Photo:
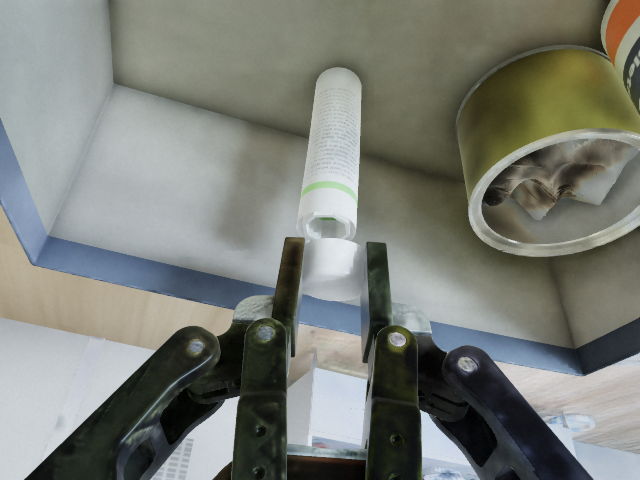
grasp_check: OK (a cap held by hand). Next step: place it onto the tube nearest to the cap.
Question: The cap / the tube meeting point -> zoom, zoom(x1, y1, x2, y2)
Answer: zoom(210, 170, 370, 330)
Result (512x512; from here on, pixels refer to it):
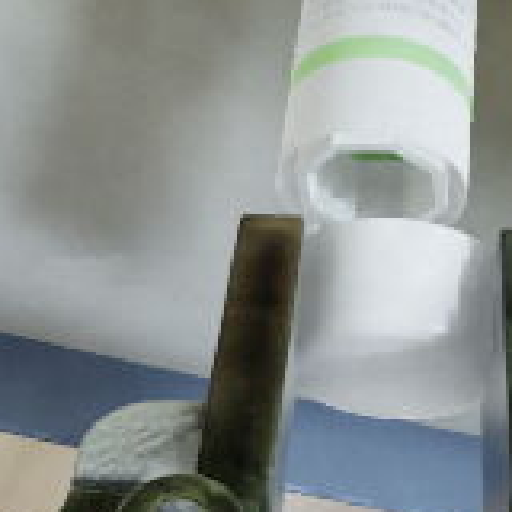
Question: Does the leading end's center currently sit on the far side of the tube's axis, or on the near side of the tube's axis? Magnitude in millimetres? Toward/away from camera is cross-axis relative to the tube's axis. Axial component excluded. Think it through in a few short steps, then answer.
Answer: Leading end at (397, 270), tube at (371, 191)
Gap along the axis ≈ 15.0 mm
Pushed straight on, it lands at (403, 170)
Its miss has a component of 23.1 px to the near side
Scale that way ≈ 5.08 px/mm
Offset = 23.1 / 5.08 = 4.5 mm
Answer: near side, 4.5 mm
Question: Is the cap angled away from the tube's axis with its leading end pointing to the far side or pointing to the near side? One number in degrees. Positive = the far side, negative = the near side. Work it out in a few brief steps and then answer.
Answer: Leading end at (397, 270)
10 mm back along its center line: (391, 347)
If it were straight, that would be at (392, 343)
The difference has a component of 4.6 px to the far side
At about 4.8 px/mm, that's 4.6 / 4.8 = 1.0 mm
Its back end leans asin(1.0 / 10) = 6° that way, so its leading end points to the near side
Answer: -6
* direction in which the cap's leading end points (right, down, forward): [0.08, -0.85, 0.52]
